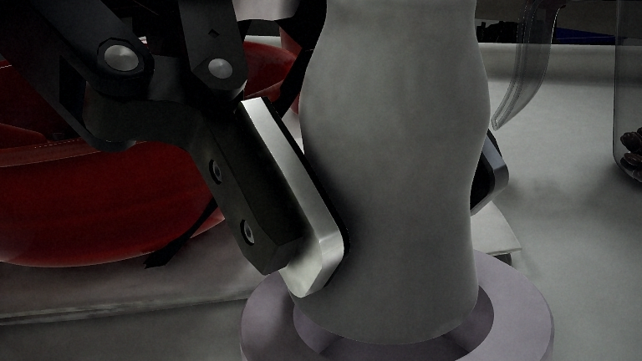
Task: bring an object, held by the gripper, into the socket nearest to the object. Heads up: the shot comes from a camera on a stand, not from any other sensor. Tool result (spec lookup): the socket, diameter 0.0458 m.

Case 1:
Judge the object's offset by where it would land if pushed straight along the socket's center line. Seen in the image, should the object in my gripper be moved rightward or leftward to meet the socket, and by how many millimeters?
Rightward, 2 mm
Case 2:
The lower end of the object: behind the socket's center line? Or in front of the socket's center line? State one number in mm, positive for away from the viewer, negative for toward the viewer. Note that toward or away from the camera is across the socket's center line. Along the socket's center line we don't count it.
+5
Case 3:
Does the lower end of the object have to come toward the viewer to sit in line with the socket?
Yes
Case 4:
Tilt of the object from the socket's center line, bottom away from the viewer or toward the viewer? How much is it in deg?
Away, 5°
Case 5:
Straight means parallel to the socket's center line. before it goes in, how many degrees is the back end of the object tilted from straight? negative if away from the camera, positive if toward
+5°
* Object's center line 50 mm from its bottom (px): [395, 78]
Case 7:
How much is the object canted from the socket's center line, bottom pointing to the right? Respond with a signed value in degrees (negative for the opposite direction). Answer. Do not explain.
-5
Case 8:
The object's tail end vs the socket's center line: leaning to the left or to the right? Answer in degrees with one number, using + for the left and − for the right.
-5
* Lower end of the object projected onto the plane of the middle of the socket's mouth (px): [381, 294]
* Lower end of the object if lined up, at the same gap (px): [391, 292]
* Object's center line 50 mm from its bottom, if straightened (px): [372, 72]
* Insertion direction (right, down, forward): [0.07, 0.92, 0.38]
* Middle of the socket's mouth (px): [391, 307]
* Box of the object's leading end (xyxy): [287, 229, 477, 345]
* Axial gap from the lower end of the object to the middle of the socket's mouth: 4 mm
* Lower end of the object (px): [381, 279]
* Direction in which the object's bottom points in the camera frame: [-0.01, 0.88, 0.47]
